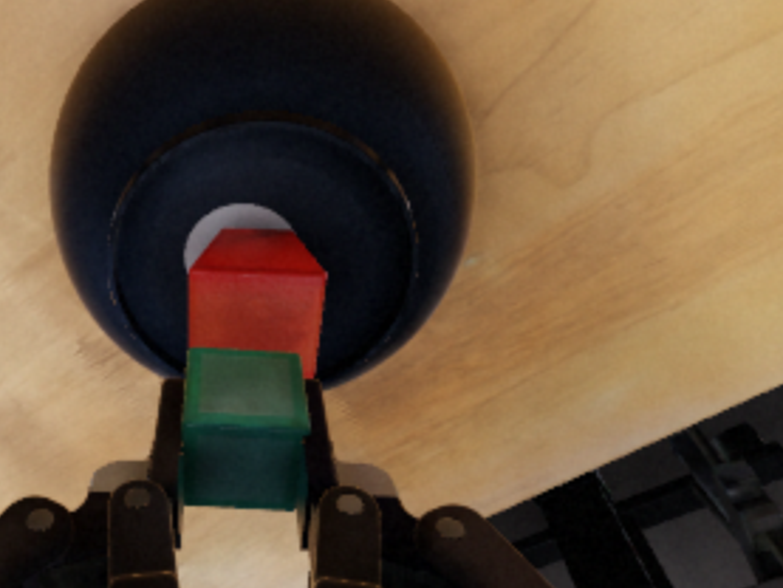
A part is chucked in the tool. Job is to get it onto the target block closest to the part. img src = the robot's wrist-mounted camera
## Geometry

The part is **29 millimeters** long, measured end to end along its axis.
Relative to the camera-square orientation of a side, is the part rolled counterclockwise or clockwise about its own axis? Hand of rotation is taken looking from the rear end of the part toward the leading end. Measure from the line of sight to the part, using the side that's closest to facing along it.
clockwise
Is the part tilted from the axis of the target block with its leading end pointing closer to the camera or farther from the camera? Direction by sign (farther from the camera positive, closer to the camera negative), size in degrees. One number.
-1.1
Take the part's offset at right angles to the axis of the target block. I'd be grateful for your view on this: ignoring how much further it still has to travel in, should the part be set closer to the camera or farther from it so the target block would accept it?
farther
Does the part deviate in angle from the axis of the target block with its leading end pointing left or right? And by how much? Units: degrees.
left, 1.3°
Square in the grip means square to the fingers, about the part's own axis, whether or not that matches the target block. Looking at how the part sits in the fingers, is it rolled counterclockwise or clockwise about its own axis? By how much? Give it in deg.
clockwise, 2.8°
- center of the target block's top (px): (254, 328)
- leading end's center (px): (240, 390)
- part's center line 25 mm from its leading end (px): (241, 457)
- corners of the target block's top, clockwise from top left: (188, 269), (327, 274), (314, 381), (188, 376)
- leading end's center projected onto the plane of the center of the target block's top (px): (241, 320)
